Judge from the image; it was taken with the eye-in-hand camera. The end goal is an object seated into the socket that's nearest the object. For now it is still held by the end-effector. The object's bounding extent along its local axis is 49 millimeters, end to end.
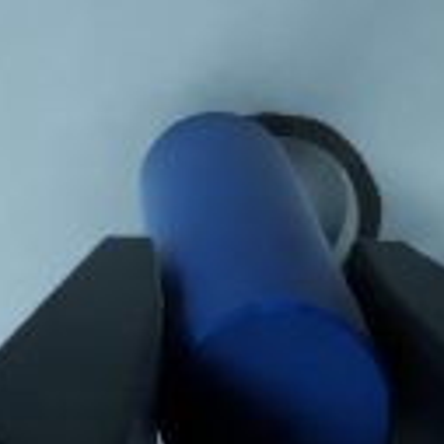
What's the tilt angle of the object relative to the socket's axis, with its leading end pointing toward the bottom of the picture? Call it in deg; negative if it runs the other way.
-9
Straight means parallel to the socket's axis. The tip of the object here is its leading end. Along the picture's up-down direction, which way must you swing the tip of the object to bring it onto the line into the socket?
Downward
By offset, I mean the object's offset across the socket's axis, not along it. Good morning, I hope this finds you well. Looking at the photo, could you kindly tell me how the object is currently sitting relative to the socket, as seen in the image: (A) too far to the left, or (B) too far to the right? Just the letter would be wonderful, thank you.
A
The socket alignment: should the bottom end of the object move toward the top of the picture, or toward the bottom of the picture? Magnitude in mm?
down, 4 mm
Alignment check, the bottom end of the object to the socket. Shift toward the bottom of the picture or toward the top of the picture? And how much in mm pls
down, 4 mm
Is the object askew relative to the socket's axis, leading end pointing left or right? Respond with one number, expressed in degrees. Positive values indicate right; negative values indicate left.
-2
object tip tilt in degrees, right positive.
-2
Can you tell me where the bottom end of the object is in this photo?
(215, 184)
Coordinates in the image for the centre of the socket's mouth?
(279, 215)
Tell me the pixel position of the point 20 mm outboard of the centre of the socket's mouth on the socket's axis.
(303, 255)
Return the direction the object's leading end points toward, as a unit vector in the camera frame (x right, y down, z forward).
[0.01, -0.15, 0.99]
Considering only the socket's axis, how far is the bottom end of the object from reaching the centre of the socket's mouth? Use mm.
Hard to tell when looking along the axis: roughly 0 to 14 mm. A side view would help.
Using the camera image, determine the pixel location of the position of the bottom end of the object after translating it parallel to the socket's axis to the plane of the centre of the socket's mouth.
(212, 177)
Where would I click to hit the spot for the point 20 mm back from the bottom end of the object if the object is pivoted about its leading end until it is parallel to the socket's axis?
(229, 220)
